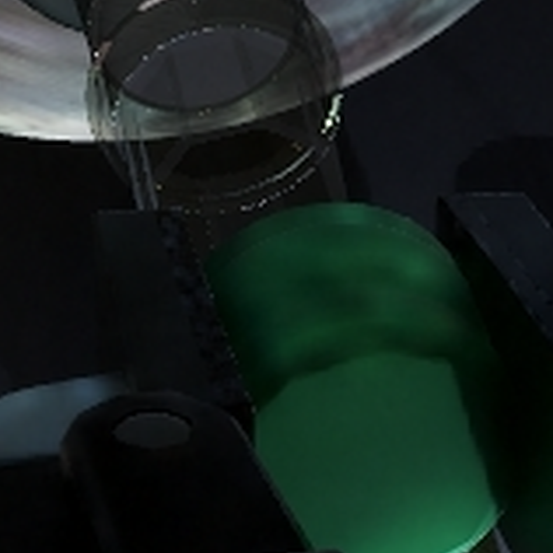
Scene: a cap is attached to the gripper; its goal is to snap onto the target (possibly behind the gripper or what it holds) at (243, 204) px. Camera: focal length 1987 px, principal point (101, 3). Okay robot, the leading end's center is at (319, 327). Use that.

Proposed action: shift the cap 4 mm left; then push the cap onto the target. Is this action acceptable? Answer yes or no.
No. Swing the cap's back end 5.3° farther from the camera, pivoting on its leading end. Then make that move, and slide it straight on.
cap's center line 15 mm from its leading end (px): (359, 442)
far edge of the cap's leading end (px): (350, 440)
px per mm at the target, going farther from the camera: 8.4
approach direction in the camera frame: [-0.10, -0.53, 0.84]
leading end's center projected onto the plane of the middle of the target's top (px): (276, 181)
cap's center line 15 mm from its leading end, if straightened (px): (357, 457)
